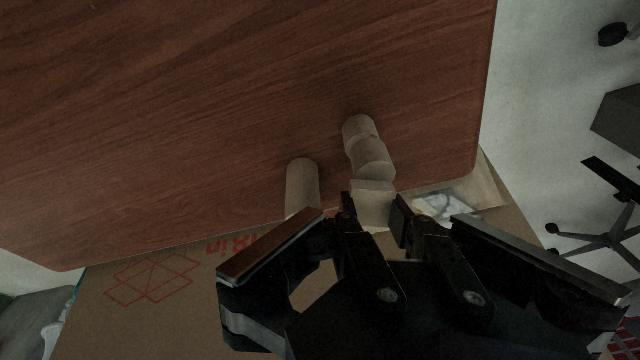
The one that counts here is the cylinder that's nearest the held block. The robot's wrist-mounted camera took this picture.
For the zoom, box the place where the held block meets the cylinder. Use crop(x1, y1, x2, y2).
crop(300, 130, 400, 230)
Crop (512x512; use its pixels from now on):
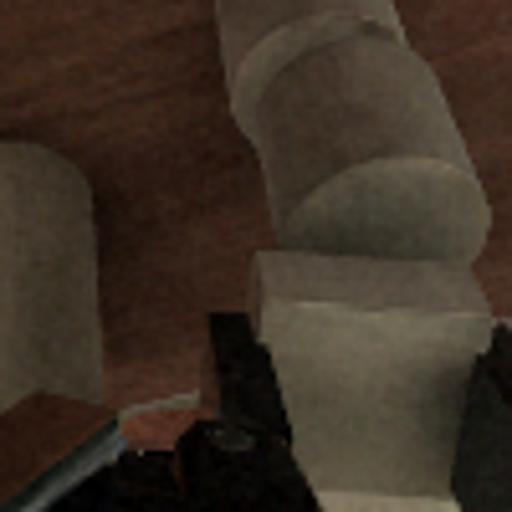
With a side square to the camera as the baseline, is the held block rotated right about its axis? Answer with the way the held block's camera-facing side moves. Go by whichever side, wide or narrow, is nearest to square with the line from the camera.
yes
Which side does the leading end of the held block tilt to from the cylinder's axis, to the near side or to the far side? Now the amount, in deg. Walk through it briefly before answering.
Leading end at (345, 346)
10 mm back along its center line: (356, 386)
If it were straight, that would be at (358, 400)
The difference has a component of 12.6 px to the near side
At about 4.86 px/mm, that's 12.6 / 4.86 = 2.6 mm
Its back end leans asin(2.6 / 10) = 15° that way, so its leading end points to the far side
Answer: 15° to the far side
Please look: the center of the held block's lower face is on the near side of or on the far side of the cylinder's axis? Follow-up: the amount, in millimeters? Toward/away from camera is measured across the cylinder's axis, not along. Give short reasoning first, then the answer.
Leading end at (345, 346), cylinder at (385, 241)
Gap along the axis ≈ 7.3 mm
Pushed straight on, it lands at (336, 310)
Its miss has a component of 54.6 px to the far side
Scale that way ≈ 5.01 px/mm
Offset = 54.6 / 5.01 = 10.9 mm
Answer: 10.9 mm to the far side
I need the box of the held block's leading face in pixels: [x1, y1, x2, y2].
[228, 247, 471, 438]
